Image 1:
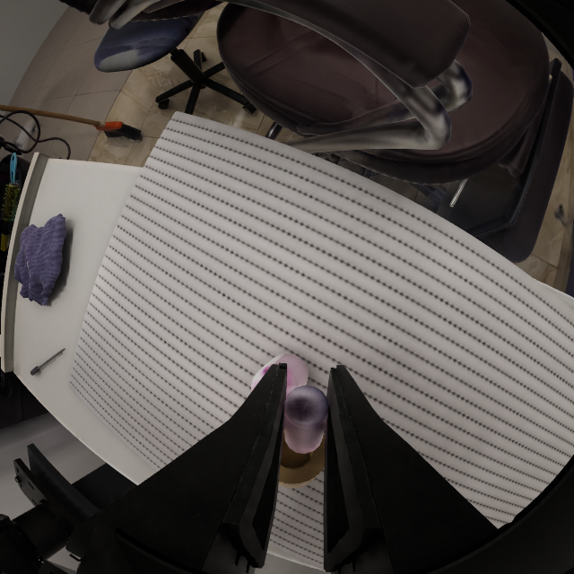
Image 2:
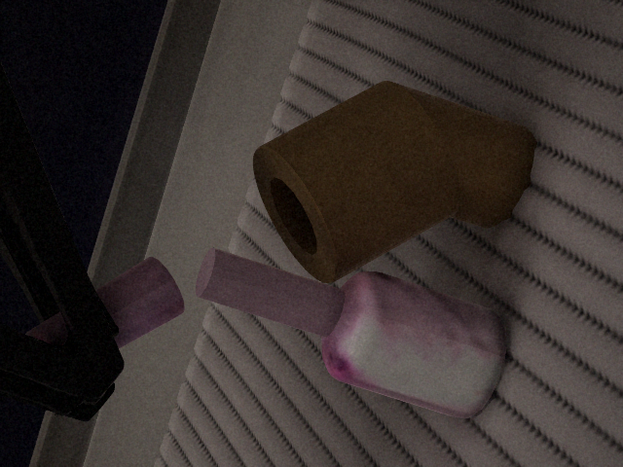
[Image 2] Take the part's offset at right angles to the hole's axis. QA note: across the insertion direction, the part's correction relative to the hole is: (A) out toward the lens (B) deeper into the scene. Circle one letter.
A

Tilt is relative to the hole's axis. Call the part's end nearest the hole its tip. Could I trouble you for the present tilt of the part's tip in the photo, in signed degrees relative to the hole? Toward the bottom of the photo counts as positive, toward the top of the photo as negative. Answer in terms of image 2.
-2°
